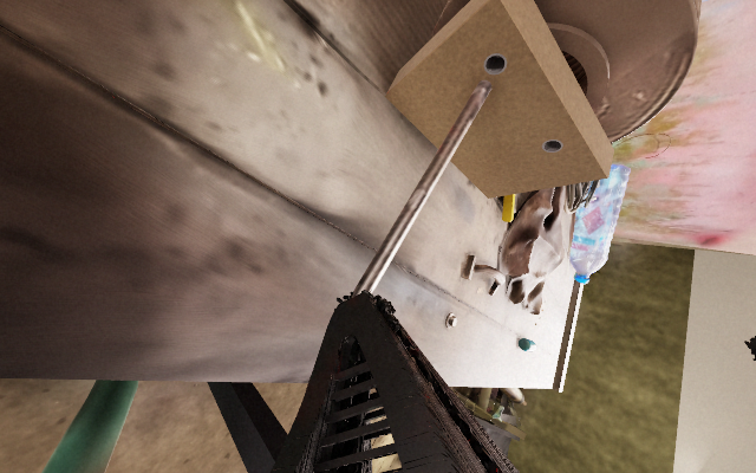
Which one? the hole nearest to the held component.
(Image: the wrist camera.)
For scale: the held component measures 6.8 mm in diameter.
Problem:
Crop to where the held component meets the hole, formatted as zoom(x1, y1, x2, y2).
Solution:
zoom(420, 30, 540, 150)
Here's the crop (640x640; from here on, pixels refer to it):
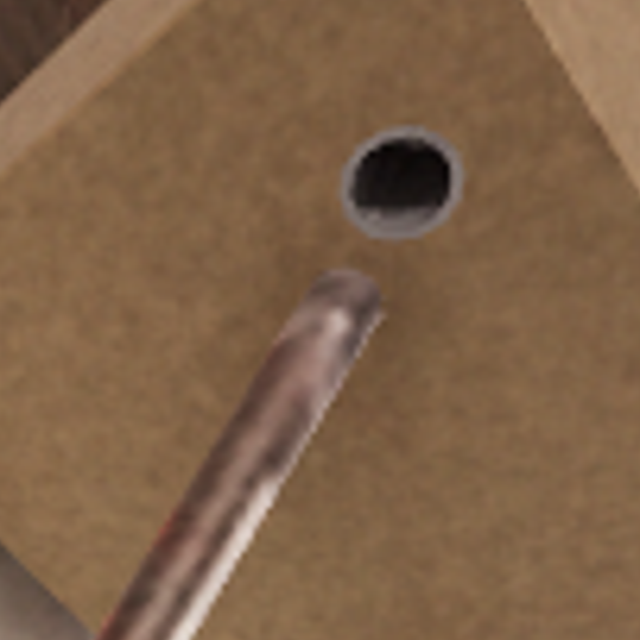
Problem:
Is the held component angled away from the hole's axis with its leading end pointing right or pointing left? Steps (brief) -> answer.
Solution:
Leading end at [343, 303]
30 mm back along its center line: [187, 564]
If it were straight, that would be at [234, 566]
The difference has a component of 44.7 px left
At about 12.47 px/mm, that's 44.7 / 12.47 = 3.6 mm
Its back end leans asin(3.6 / 30) = 7° that way, so its leading end points right
So: right
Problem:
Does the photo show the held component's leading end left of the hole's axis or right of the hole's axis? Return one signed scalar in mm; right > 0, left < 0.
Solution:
-0.6
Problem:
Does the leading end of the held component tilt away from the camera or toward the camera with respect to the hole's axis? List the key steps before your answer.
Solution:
Leading end at [343, 303]
30 mm back along its center line: [187, 564]
If it were straight, that would be at [234, 566]
The difference has a component of 15.0 px away from the camera
At about 8.96 px/mm, that's 15.0 / 8.96 = 1.7 mm
Its back end leans asin(1.7 / 30) = 3° that way, so its leading end points toward the camera
So: toward
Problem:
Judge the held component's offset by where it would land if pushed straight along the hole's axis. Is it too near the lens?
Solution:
No
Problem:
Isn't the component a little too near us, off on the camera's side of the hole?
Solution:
No
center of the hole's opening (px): [400, 185]
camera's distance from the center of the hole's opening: 15.2 cm
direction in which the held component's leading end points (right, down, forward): [0.51, -0.84, 0.20]
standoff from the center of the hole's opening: 10.3 mm
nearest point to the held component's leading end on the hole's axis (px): [365, 269]
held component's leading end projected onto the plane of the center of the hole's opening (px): [377, 220]
